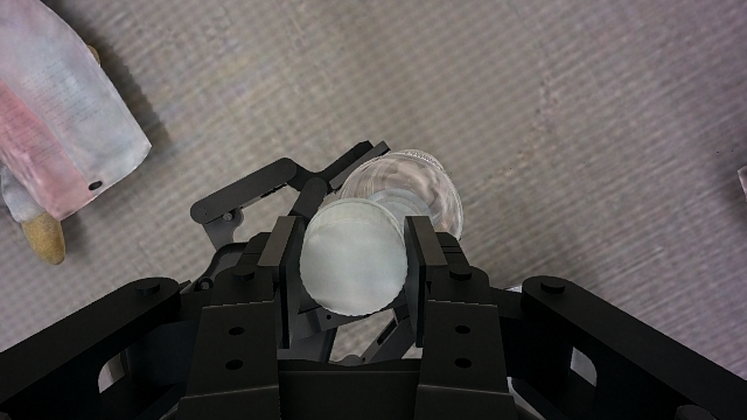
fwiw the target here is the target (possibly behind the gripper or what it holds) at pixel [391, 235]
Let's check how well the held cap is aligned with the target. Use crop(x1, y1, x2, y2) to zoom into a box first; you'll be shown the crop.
crop(270, 100, 470, 300)
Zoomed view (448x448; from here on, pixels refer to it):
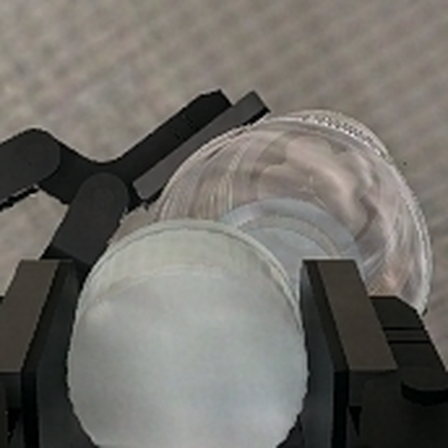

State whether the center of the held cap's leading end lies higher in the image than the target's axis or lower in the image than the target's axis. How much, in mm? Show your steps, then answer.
Leading end at [188, 327], target at [270, 303]
Gap along the axis ≈ 33.8 mm
Pushed straight on, it lands at [216, 286]
Its miss has a component of 15.8 px toward the top of the picture
Scale that way ≈ 6.09 px/mm
Offset = 15.8 / 6.09 = 2.6 mm
Answer: 2.6 mm higher

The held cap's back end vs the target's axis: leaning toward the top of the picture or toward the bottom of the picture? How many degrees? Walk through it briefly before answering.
Leading end at [188, 327]
10 mm back along its center line: [186, 358]
If it were straight, that would be at [178, 343]
The difference has a component of 16.0 px toward the bottom of the picture
At about 7.76 px/mm, that's 16.0 / 7.76 = 2.1 mm
Its back end leans asin(2.1 / 10) = 12° that way, so its leading end points toward the top of the picture
Answer: 12° down

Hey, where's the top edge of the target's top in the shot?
[271, 225]

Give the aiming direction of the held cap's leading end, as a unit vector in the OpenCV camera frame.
[-0.01, -0.33, 0.94]

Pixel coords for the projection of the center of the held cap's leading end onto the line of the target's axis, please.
[254, 347]
